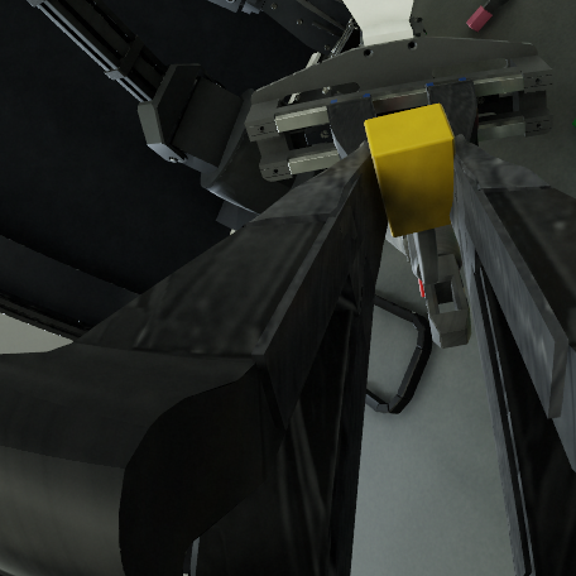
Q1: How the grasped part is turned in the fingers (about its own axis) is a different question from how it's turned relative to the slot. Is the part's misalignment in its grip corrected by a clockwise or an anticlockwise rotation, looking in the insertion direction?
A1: Clockwise
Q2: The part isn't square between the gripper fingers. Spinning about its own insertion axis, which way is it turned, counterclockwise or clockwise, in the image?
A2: counterclockwise
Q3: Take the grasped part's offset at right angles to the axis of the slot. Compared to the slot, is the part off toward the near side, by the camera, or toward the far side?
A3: Toward the far side, 2.6 mm.
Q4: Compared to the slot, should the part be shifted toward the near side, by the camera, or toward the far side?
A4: Toward the near side, 2.6 mm.
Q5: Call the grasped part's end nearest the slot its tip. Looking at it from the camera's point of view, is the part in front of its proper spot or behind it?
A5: behind
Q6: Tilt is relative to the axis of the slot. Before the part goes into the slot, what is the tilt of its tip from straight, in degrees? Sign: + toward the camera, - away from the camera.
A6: -20°
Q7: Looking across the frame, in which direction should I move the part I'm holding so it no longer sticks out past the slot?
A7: To the right.
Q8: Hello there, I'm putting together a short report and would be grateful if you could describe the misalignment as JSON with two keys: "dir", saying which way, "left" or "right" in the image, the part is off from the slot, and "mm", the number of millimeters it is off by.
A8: {"dir": "left", "mm": 2.9}
